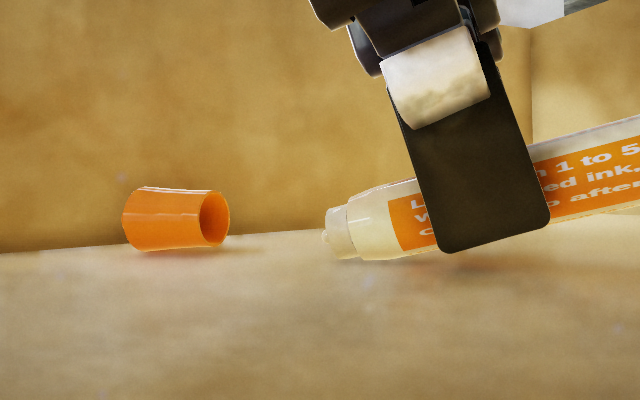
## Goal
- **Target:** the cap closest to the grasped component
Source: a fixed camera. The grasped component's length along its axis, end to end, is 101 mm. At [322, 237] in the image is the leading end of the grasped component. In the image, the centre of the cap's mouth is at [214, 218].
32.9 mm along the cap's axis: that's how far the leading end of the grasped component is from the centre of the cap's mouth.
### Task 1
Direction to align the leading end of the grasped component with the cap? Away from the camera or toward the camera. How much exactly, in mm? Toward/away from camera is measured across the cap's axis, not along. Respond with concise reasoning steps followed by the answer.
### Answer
Leading end at [322, 237], cap at [214, 218]
Gap along the axis ≈ 32.9 mm
Pushed straight in, it lands at [208, 236]
Its miss has a component of 5.8 px toward the camera
Scale that way ≈ 2.15 px/mm
Offset = 5.8 / 2.15 = 2.7 mm
=> away, 2.7 mm
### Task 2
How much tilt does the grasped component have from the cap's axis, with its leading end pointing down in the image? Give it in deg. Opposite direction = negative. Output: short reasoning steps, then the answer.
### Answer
Leading end at [322, 237]
50 mm back along its center line: [538, 184]
If it were straight, that would be at [546, 239]
The difference has a component of 54.9 px up in the image
At about 4.85 px/mm, that's 54.9 / 4.85 = 11.3 mm
Its tail end leans asin(11.3 / 50) = 13° that way, so its leading end points down in the image
=> 13
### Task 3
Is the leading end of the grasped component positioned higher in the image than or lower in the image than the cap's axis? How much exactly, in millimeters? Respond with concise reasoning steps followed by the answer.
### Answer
Leading end at [322, 237], cap at [214, 218]
Gap along the axis ≈ 32.9 mm
Pushed straight in, it lands at [208, 236]
Its miss has a component of 18.2 px down in the image
Scale that way ≈ 3.71 px/mm
Offset = 18.2 / 3.71 = 4.9 mm
=> lower, 4.9 mm
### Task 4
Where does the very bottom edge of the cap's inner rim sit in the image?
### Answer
[214, 244]
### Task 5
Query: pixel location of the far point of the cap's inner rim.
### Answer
[228, 218]
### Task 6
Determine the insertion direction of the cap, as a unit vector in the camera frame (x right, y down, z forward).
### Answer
[-0.92, 0.02, 0.39]
